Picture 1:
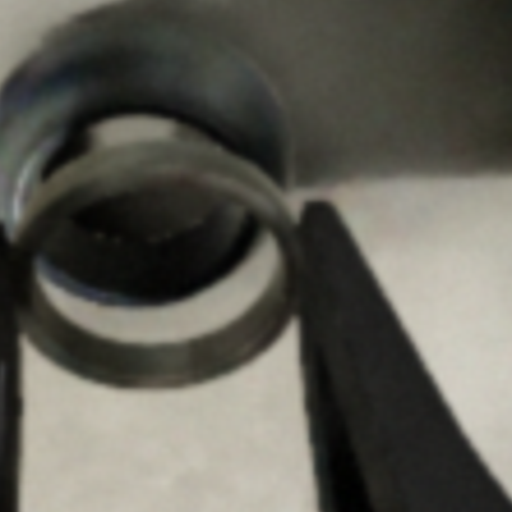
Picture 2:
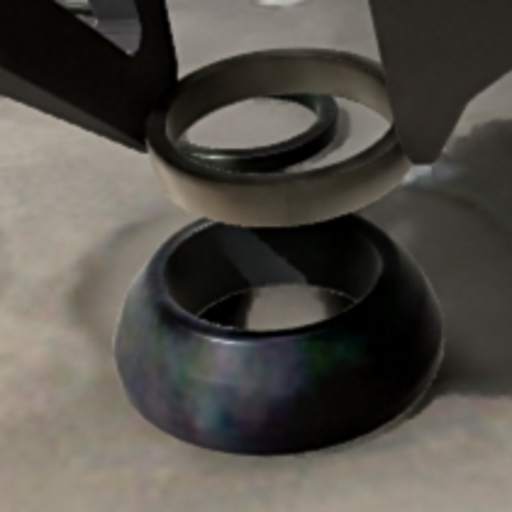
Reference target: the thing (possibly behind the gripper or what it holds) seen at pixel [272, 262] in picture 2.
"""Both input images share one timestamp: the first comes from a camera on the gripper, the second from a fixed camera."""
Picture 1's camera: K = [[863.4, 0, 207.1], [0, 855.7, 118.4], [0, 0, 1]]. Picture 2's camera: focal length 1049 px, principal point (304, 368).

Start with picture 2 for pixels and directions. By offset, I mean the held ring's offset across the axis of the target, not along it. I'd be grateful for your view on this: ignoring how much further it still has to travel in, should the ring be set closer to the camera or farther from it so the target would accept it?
closer
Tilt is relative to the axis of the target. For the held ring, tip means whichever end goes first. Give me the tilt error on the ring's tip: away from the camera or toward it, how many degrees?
Away from the camera, 4°
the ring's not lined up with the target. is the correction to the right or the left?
to the left
